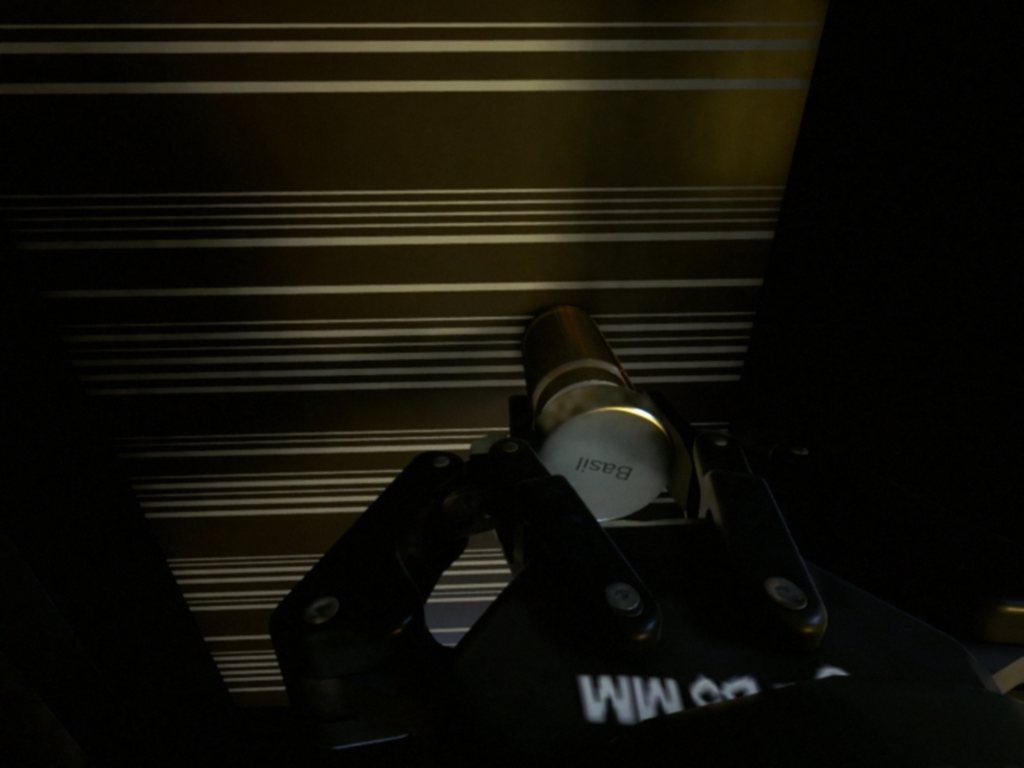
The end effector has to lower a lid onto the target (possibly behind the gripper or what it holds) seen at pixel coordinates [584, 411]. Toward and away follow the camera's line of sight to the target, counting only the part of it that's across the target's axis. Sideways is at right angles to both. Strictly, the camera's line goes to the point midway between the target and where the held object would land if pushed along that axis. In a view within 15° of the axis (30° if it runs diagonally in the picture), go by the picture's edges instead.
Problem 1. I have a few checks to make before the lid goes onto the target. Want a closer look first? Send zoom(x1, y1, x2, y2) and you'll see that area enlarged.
zoom(460, 280, 750, 570)
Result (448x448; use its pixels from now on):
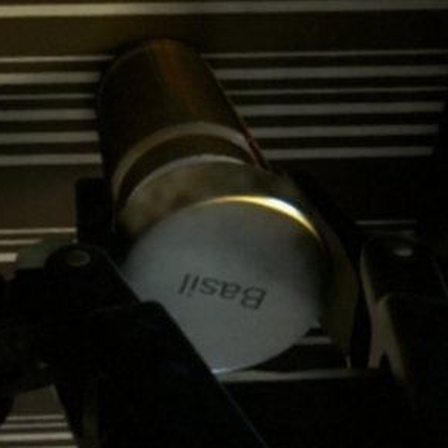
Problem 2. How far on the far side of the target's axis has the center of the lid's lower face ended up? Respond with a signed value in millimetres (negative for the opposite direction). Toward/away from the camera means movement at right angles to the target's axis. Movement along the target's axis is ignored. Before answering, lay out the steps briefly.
Leading end at (209, 251), target at (191, 202)
Gap along the axis ≈ 33.4 mm
Pushed straight on, it lands at (183, 178)
Its miss has a component of 26.1 px closer to the camera
Scale that way ≈ 3.34 px/mm
Offset = 26.1 / 3.34 = 7.8 mm
=> -7.8
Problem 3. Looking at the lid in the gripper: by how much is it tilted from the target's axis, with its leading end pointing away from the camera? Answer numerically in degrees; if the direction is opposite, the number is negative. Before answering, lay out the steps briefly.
If it were straight, the lid would be seen about 36° from end-on
It's seen about 37° from end-on
Its rear end leans 37 - 36 = 1° farther from the camera, so its leading end points closer to the camera
=> -1
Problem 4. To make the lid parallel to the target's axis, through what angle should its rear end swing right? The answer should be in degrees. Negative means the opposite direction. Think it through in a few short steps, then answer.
Leading end at (209, 251)
10 mm back along its center line: (218, 279)
If it were straight, that would be at (218, 278)
The difference has a component of 0.6 px left
At about 5.01 px/mm, that's 0.6 / 5.01 = 0.1 mm
Its rear end leans asin(0.1 / 10) = 1° that way, so its leading end points right
=> +1
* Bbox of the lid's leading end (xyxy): [106, 160, 312, 330]
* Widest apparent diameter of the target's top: 164 px
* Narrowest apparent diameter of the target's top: 139 px
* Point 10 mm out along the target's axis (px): (198, 222)
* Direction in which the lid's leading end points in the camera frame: [-0.03, -0.46, 0.89]
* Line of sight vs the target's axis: 32°
